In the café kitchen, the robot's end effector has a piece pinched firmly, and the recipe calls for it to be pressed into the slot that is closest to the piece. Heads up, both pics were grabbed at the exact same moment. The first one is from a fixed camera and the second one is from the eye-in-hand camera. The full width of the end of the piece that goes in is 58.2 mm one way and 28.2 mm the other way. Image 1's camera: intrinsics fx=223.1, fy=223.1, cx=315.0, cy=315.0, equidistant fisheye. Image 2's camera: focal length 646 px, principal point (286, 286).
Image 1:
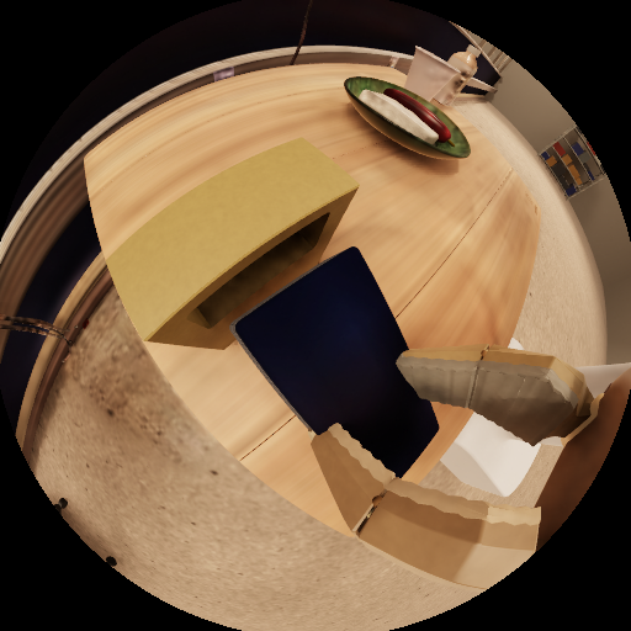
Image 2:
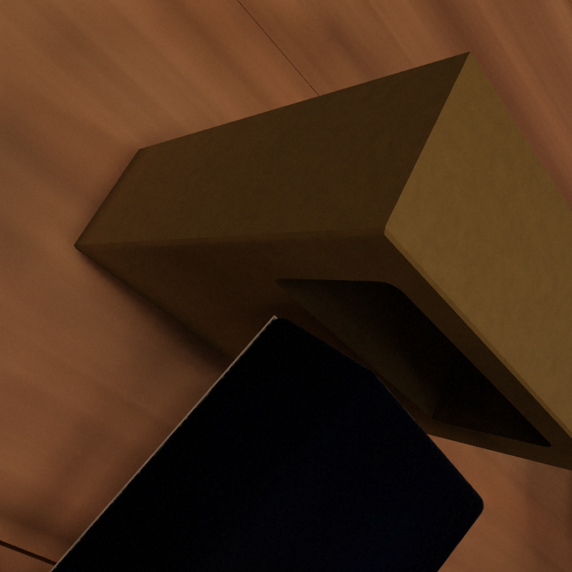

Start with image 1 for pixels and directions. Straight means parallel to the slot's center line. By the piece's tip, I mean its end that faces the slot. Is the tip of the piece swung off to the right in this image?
Yes.
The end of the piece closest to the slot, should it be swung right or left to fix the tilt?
It should be swung left.
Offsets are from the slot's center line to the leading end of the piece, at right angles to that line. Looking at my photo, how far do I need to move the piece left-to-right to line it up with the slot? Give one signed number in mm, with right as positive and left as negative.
-5.2 mm
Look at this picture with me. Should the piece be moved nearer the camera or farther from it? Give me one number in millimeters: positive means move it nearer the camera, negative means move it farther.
+9.3 mm
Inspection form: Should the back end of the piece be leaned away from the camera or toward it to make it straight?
The back end should be leaned 14° toward the camera.
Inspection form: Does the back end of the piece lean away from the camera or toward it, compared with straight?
The back end leans 14° away from the camera.
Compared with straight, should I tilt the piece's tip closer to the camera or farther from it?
Farther from the camera.
